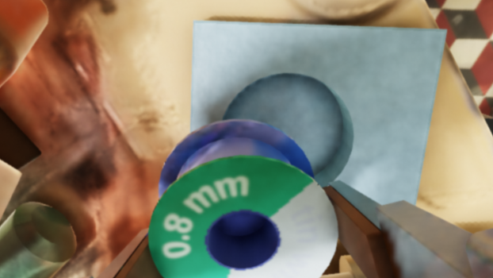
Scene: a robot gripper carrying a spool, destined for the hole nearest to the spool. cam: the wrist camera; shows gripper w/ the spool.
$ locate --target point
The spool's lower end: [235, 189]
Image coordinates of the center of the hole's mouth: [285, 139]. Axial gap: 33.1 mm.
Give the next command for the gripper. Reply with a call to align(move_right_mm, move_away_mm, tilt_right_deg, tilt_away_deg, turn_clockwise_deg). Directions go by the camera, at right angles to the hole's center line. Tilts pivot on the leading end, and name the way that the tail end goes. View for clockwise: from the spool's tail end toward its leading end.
align(23.1, -5.3, -3, -10, 0)

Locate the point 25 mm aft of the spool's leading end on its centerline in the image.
[242, 236]

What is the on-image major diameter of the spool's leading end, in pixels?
154 px

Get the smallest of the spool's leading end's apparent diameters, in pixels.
130 px

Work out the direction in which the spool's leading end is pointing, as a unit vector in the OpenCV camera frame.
[0.00, -0.37, 0.93]

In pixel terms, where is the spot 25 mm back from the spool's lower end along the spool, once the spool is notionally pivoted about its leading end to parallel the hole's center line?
[235, 225]

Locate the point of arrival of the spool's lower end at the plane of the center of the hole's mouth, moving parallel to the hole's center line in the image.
[236, 158]
